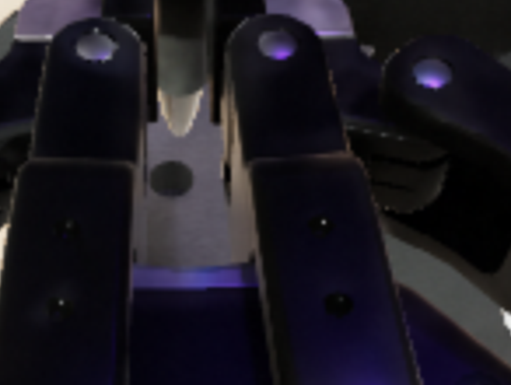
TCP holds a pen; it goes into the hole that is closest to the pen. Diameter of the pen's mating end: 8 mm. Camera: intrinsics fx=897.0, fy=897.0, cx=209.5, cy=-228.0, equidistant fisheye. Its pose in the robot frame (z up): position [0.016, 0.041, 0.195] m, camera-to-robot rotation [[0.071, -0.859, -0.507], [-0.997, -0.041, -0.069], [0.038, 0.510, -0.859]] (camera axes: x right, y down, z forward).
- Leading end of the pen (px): (179, 128)
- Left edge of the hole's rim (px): (148, 179)
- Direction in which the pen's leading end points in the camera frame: [-0.03, 0.86, 0.51]
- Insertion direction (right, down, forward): [-0.01, 0.86, 0.51]
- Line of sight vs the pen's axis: 36.8 deg
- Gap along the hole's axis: 16.0 mm
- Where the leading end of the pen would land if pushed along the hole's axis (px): (180, 171)
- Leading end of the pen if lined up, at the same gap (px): (169, 136)
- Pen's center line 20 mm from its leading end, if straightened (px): (177, 66)

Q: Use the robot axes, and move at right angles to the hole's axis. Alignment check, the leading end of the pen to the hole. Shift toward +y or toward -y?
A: +y

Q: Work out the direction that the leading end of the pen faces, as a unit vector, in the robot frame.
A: [-1.00, -0.04, 0.00]

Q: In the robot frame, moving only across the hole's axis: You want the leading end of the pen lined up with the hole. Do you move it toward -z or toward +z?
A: +z

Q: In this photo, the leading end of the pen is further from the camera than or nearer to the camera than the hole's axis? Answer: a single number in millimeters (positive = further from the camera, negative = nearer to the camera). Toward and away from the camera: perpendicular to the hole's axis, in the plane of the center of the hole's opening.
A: +1.9

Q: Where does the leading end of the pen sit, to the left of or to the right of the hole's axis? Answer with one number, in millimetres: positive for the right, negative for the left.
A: +2.0

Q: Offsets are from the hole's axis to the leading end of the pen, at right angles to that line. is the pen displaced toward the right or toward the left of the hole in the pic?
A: toward the right
